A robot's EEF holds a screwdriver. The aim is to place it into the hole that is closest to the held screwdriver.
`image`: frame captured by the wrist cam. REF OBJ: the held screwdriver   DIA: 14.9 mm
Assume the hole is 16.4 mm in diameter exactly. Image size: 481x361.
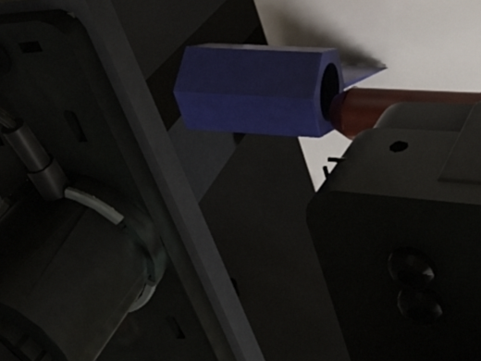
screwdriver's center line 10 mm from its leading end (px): [367, 113]
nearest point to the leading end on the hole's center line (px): [333, 92]
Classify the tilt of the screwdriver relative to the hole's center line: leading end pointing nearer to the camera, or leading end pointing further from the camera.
further
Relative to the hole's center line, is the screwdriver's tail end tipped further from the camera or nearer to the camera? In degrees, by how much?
nearer, 10.7 degrees
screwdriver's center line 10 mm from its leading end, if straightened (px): [369, 114]
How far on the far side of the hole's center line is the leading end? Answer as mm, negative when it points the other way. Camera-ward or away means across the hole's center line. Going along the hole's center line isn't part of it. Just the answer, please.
2.6
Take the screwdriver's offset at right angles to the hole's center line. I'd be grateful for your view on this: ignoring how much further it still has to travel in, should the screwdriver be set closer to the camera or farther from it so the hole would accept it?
closer
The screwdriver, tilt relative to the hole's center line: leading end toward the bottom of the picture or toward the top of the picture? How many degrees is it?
down, 0.6 degrees
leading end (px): [335, 112]
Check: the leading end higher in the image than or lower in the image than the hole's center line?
lower
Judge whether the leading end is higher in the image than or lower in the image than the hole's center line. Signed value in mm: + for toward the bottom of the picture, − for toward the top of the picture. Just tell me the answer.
5.5
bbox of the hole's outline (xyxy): [319, 62, 339, 121]
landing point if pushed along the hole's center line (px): [331, 112]
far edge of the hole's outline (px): [339, 93]
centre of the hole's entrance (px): [330, 92]
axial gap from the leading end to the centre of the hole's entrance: 1.0 mm
